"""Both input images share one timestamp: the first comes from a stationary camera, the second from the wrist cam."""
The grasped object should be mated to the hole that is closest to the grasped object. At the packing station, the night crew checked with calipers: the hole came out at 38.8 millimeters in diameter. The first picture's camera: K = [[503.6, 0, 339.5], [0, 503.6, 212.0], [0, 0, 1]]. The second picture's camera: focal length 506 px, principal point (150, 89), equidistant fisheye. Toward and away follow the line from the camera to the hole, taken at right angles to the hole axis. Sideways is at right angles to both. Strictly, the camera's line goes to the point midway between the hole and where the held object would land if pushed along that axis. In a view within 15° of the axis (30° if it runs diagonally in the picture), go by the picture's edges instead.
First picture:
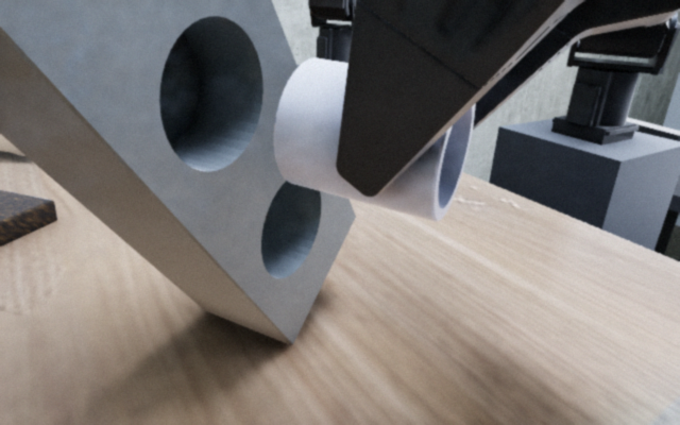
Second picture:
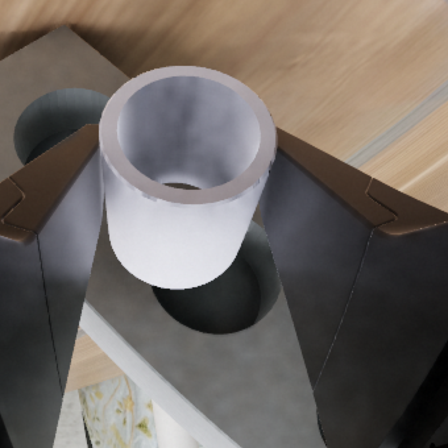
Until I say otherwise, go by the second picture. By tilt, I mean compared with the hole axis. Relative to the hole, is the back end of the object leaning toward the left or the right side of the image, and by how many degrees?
Toward the left side, 3 degrees
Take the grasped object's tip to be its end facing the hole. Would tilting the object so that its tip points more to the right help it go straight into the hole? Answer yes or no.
no
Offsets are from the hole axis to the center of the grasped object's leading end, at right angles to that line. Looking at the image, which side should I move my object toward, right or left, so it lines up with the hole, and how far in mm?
Right, 14 mm
